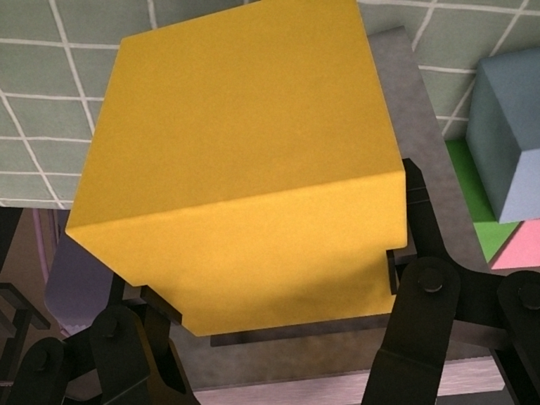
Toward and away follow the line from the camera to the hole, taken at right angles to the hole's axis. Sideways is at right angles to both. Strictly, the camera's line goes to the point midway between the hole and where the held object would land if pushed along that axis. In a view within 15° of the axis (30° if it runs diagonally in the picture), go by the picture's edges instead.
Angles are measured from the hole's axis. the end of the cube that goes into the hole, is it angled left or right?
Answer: left

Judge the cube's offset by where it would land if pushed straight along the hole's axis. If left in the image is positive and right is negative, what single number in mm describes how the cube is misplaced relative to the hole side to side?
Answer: -1 mm

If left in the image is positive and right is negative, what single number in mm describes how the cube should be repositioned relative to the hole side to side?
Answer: +1 mm

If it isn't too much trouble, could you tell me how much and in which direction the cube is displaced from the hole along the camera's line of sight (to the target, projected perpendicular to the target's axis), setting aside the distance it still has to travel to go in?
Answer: 5 mm toward the camera

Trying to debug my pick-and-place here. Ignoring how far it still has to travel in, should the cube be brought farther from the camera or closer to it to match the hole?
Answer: Farther

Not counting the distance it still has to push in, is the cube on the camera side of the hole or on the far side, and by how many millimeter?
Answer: On the camera side, 5 mm.
